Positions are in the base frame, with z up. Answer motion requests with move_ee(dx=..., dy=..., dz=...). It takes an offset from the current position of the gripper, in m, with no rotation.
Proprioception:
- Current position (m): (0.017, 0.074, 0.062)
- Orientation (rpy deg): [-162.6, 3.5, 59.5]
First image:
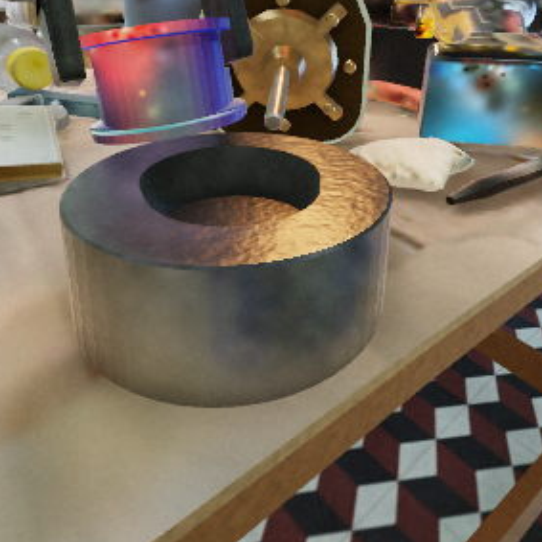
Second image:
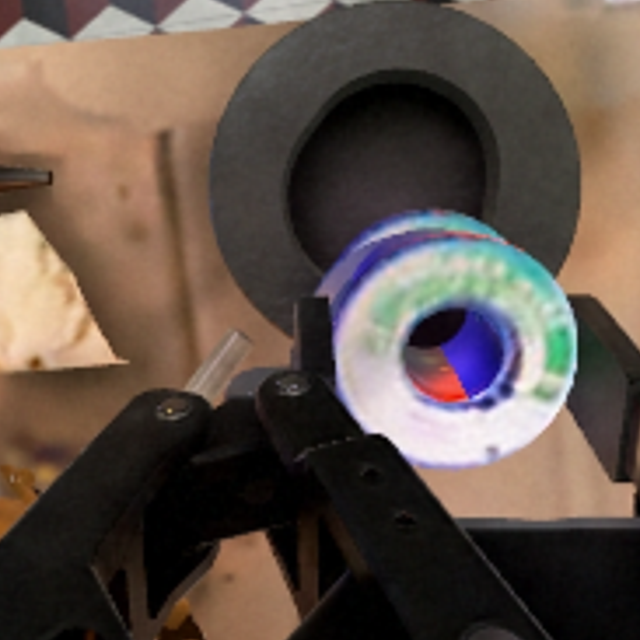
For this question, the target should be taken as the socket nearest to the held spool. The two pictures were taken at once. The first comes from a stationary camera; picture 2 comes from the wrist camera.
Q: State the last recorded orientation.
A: [-162.6, 3.5, 59.5]
